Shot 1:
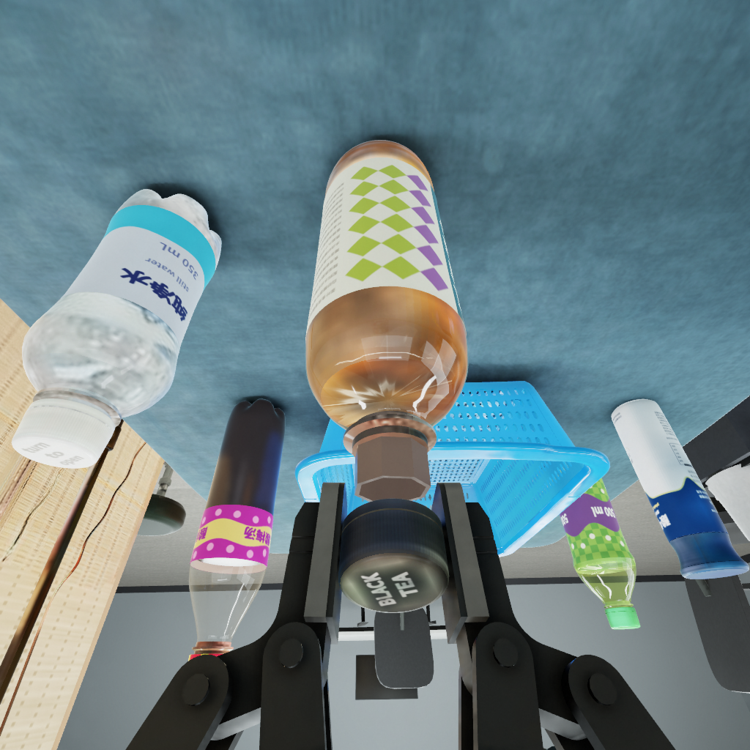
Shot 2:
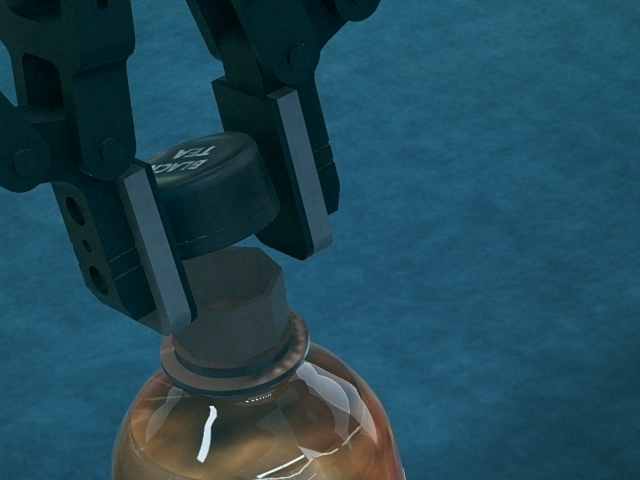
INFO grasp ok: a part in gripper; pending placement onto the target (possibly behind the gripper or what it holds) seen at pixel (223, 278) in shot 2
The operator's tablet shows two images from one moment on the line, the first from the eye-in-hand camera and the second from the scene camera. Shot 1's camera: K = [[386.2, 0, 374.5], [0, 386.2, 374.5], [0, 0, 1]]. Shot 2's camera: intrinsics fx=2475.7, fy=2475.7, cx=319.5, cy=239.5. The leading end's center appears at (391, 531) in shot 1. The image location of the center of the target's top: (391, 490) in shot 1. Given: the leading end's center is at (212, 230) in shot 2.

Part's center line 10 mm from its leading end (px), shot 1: (392, 563)
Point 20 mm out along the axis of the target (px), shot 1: (394, 559)
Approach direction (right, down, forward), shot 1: [-0.01, -0.79, 0.61]
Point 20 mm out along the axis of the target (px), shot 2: (210, 199)
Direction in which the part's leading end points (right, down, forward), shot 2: [0.33, 0.89, 0.31]
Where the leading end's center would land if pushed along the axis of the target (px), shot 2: (220, 279)
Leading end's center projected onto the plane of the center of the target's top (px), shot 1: (390, 490)
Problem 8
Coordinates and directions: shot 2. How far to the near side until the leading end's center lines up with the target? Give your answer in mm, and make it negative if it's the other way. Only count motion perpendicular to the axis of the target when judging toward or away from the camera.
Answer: 0
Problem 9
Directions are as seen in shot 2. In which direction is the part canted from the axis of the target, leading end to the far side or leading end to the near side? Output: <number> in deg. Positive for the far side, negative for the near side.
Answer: -17.0
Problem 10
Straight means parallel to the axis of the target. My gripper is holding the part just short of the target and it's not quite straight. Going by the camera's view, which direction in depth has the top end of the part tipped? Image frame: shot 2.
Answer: Away from the camera
